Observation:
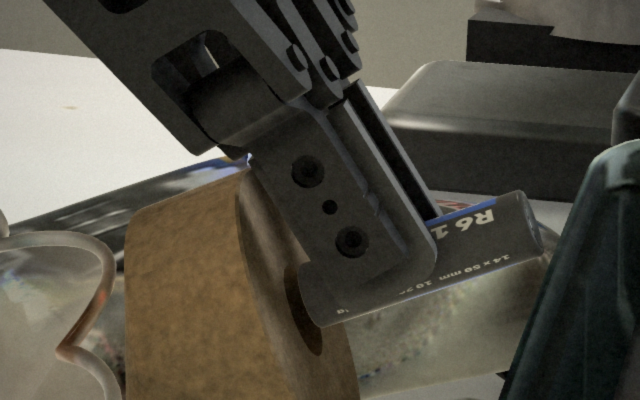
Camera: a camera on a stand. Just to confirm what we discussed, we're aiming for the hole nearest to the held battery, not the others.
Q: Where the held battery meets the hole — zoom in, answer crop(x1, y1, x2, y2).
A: crop(230, 50, 580, 400)
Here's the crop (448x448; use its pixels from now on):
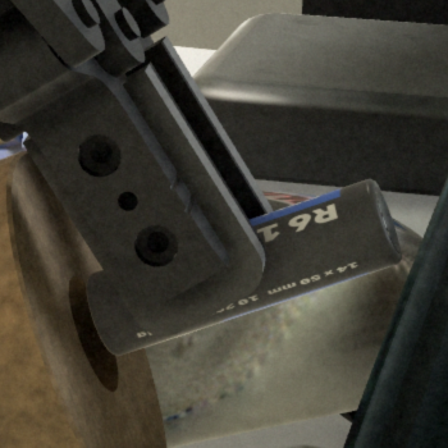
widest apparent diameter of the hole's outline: 122 px
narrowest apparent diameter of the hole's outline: 30 px
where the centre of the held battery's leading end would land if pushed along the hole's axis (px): (85, 321)
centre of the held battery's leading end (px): (96, 317)
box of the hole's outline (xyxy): [68, 275, 118, 391]

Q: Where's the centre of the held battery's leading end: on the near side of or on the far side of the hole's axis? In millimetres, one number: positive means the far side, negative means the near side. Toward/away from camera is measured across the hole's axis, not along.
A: -3

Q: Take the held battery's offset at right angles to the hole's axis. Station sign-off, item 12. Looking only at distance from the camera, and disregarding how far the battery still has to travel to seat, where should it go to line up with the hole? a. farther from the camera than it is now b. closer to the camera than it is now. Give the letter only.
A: a
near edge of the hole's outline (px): (79, 339)
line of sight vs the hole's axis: 76 deg

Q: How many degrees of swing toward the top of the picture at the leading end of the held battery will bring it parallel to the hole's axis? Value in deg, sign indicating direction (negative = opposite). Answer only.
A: -1
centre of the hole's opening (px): (93, 333)
